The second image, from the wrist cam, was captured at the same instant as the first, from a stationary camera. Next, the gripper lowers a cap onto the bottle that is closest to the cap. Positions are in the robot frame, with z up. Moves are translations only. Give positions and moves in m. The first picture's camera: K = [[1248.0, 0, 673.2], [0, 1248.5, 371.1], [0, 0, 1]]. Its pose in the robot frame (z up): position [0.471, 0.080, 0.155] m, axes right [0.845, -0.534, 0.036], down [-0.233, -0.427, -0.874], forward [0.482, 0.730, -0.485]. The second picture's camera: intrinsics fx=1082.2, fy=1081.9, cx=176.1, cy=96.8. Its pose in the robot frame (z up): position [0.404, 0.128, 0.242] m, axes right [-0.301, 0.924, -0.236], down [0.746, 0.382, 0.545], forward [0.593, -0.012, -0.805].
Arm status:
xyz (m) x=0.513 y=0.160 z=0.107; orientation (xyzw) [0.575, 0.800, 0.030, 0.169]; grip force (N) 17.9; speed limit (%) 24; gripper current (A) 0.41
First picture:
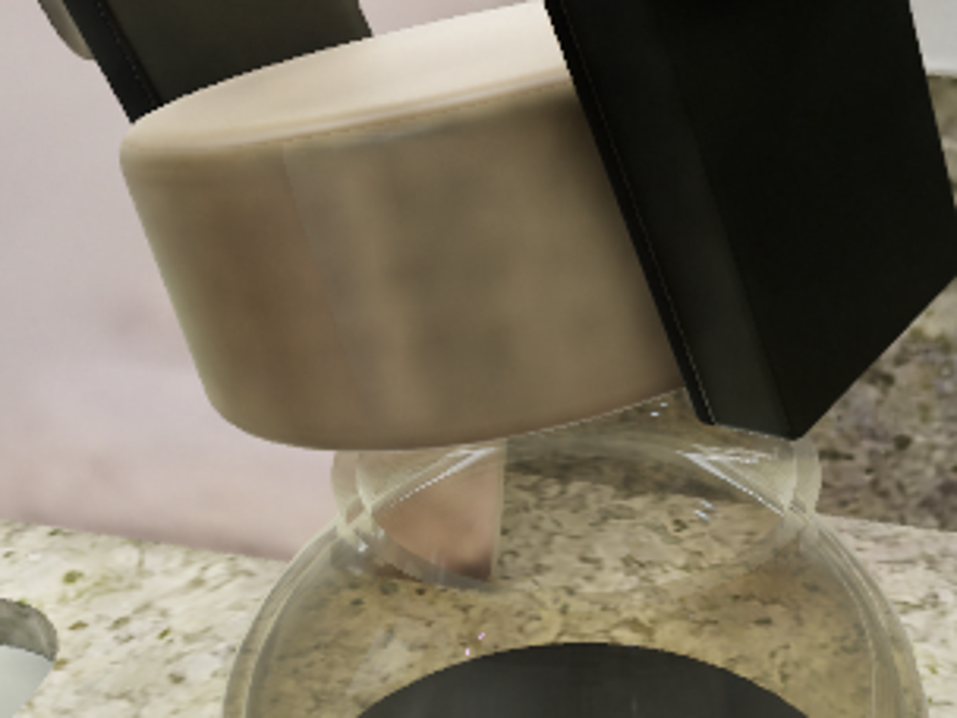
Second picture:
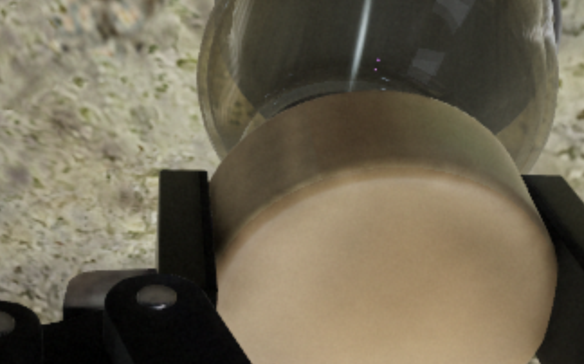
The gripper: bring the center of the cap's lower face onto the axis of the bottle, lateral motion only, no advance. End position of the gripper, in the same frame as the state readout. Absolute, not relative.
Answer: x=0.517 y=0.159 z=0.107

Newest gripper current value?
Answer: 0.41 A

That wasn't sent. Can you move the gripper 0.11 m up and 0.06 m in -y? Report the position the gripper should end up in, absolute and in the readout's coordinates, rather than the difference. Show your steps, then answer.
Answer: Now at x=0.513 y=0.160 z=0.107
Move by x=0.000 y=-0.060 z=0.110
x: 0.513 + 0.000 = 0.513
y: 0.160 - 0.060 = 0.100
z: 0.107 + 0.110 = 0.217
=> x=0.513 y=0.100 z=0.217
